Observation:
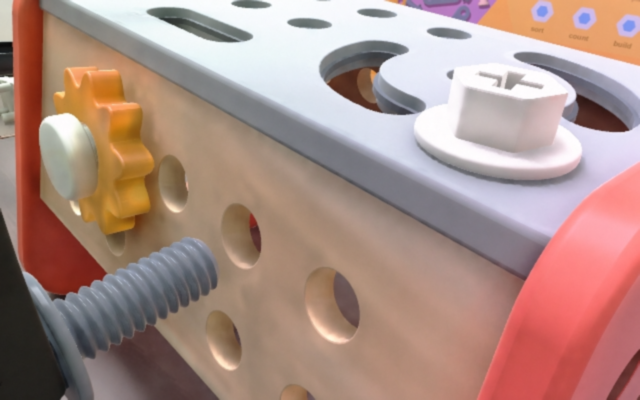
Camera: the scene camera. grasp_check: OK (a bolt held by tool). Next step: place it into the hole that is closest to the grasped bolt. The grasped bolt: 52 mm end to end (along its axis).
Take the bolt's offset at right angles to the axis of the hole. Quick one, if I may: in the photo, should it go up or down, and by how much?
Up, 4.3 mm
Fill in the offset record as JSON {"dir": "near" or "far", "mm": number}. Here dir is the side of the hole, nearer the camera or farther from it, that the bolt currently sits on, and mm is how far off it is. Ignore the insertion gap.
{"dir": "far", "mm": 5.4}
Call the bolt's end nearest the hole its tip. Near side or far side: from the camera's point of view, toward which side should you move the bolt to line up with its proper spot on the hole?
Near side
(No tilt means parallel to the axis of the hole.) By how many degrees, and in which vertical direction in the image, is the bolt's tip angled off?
13° up
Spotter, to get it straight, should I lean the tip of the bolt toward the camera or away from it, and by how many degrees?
Away from the camera, 7°
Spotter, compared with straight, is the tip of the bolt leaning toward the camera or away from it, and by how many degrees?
Toward the camera, 7°
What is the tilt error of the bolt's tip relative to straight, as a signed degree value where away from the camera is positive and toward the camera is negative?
-7°
